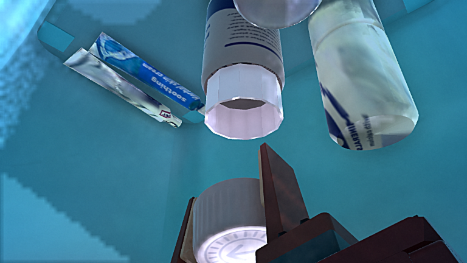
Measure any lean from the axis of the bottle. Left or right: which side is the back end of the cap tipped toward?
Right

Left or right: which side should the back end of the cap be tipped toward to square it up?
Left

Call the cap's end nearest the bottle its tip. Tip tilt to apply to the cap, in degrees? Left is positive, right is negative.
-6°

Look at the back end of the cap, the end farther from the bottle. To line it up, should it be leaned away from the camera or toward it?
Away

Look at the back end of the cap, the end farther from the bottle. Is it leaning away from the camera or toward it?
Toward it

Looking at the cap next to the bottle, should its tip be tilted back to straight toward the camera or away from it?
Its tip should be tilted back toward the camera.

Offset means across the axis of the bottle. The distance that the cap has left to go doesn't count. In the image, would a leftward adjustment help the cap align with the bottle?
No

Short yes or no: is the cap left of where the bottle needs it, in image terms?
Yes

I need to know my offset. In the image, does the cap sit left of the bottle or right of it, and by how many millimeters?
Left of it, 3 mm

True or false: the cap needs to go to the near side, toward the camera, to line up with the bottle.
True
